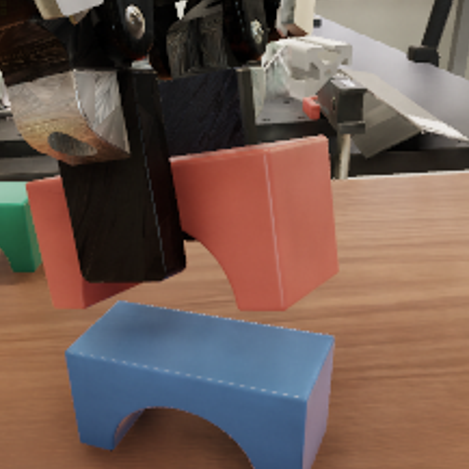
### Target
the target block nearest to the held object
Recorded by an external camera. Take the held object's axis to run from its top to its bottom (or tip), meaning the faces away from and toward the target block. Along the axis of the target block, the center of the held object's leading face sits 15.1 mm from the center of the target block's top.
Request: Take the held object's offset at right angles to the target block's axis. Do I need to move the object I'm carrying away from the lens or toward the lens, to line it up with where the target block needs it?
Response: I need to move it away from the lens.
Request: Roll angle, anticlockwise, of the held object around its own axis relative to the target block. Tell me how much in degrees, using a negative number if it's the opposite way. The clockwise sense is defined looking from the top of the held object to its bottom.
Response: -8
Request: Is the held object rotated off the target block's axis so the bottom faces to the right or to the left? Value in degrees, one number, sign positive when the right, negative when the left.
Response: 6
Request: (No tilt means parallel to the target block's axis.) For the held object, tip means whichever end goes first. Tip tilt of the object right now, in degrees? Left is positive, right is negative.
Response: -6°
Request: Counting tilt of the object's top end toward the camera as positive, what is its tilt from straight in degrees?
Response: -14°
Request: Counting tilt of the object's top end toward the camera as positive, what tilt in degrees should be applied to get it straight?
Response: 14°
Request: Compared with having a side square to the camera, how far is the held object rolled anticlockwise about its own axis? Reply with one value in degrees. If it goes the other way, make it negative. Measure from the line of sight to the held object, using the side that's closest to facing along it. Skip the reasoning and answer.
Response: -34
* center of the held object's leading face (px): (191,292)
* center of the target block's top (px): (199,342)
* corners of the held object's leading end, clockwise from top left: (51,310), (126,278), (340,273), (286,313)
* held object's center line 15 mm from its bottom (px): (180,226)
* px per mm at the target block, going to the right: 4.1
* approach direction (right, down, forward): [0.05, 0.85, 0.53]
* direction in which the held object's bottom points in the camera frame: [0.15, 0.94, 0.31]
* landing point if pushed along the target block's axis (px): (193,349)
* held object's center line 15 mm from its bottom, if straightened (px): (188,230)
